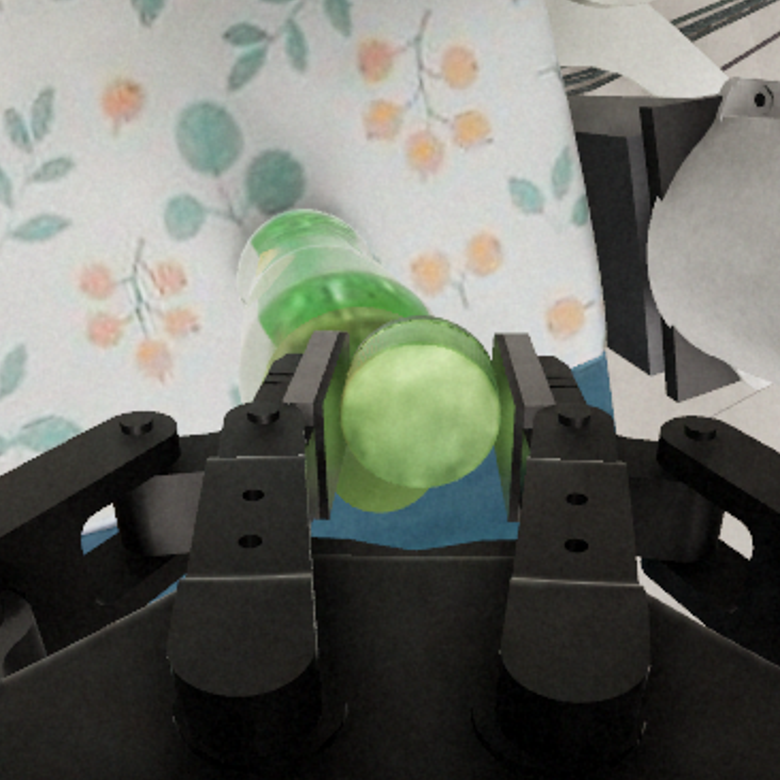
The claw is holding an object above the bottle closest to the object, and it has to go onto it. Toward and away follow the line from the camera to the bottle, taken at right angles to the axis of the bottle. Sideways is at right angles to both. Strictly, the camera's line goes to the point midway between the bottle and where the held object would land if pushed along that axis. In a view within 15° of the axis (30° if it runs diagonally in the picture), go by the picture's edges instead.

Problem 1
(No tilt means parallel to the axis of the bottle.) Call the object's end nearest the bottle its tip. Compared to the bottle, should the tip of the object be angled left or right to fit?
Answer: Left.
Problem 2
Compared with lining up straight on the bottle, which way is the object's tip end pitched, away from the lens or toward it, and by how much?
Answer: Away from the lens, 6°
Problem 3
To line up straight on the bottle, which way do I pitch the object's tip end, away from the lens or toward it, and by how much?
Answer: Toward the lens, 6°
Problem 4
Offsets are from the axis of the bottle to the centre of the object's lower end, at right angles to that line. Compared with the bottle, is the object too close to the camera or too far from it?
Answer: Too close
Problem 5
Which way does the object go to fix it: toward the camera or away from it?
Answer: Away from the camera, 17.7 mm.
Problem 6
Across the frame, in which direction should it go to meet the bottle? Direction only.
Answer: left
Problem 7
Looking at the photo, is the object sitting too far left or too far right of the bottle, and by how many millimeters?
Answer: Too far right, 14.6 mm
